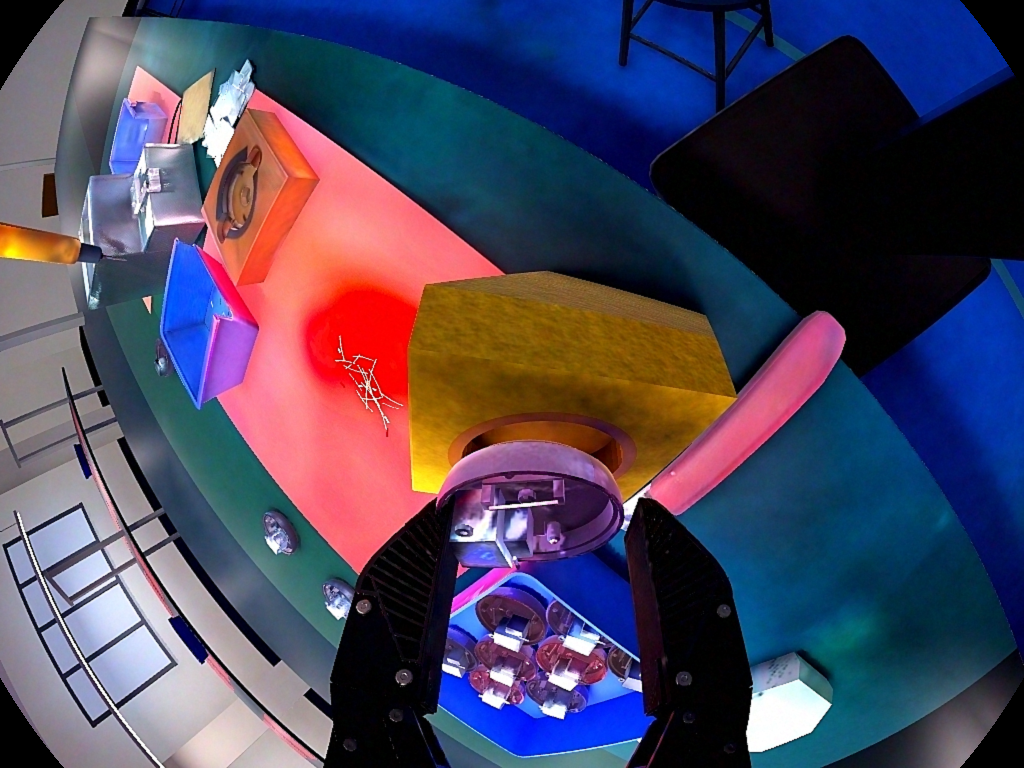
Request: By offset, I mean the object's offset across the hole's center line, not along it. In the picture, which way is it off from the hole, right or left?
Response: left
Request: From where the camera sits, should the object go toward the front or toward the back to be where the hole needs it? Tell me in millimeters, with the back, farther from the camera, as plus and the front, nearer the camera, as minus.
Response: +11 mm
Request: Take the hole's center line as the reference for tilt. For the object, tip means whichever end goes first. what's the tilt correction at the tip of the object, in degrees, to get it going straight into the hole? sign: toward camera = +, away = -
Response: +11°
